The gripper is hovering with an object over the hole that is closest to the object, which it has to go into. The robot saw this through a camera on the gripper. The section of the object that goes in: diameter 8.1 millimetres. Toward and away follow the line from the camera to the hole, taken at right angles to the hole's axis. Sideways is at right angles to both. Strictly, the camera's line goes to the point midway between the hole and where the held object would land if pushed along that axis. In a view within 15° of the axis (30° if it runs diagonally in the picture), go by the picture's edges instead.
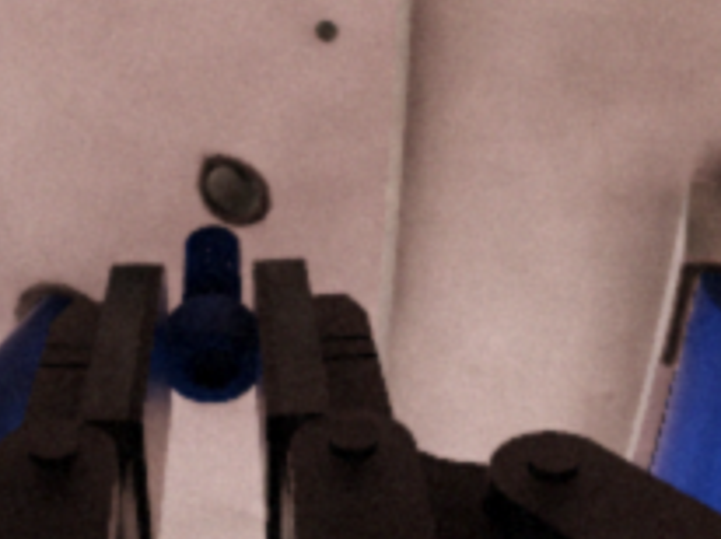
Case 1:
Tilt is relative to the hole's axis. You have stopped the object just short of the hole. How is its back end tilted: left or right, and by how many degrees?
Right, 20°
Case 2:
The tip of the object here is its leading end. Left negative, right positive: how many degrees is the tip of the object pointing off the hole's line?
-20°
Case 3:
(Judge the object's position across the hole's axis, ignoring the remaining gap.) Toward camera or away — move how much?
1 mm toward the camera.
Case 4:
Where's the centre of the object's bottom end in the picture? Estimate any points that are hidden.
(212, 245)
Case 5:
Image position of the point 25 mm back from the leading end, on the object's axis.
(211, 354)
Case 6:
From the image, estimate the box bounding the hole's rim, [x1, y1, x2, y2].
[206, 166, 258, 216]
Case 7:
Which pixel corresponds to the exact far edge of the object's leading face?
(199, 265)
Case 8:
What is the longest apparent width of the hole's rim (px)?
57 px
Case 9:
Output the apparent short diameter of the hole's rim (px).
45 px
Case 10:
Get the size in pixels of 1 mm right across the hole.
6.5
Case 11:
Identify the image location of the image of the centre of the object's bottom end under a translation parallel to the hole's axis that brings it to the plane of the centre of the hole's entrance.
(241, 207)
